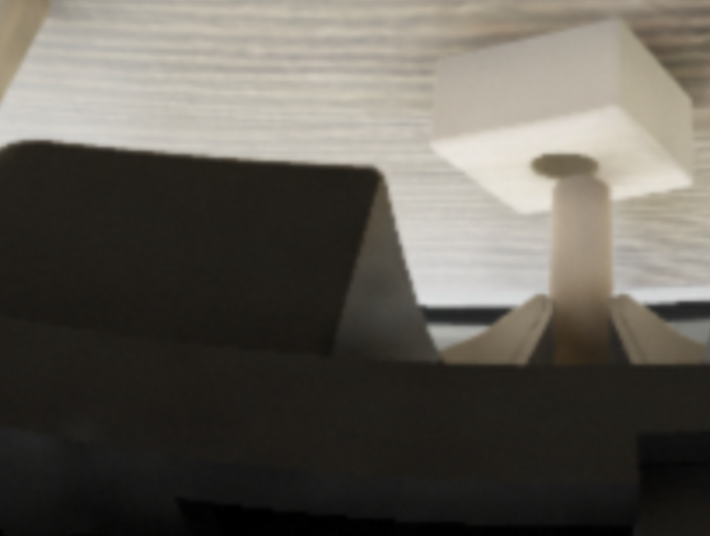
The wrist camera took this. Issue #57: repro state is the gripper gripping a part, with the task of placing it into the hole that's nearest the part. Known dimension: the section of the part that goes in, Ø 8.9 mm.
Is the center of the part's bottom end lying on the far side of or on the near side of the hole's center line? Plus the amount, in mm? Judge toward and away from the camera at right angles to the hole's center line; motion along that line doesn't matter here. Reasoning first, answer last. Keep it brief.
Leading end at (581, 192), hole at (564, 168)
Gap along the axis ≈ 2.4 mm
Pushed straight in, it lands at (581, 177)
Its miss has a component of 9.1 px to the far side
Scale that way ≈ 2.68 px/mm
Offset = 9.1 / 2.68 = 3.4 mm
Final answer: far side, 3.4 mm
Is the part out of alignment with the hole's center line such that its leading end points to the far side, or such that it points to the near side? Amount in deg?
far side, 21 degrees
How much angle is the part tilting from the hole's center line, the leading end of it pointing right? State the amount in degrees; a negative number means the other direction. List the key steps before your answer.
Leading end at (581, 192)
30 mm back along its center line: (580, 353)
If it were straight, that would be at (579, 385)
The difference has a component of 0.1 px left
At about 7.54 px/mm, that's 0.1 / 7.54 = 0.0 mm
Its back end leans asin(0.0 / 30) = 0° that way
Final answer: 0
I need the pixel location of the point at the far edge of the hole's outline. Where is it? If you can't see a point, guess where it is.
(564, 181)
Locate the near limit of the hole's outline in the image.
(564, 154)
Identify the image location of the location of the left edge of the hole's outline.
(531, 167)
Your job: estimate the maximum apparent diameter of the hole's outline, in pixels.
67 px
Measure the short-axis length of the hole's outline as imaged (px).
26 px
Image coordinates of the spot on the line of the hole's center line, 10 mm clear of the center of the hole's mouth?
(563, 230)
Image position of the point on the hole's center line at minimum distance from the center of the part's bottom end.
(564, 183)
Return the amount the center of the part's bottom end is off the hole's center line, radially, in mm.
4.2 mm
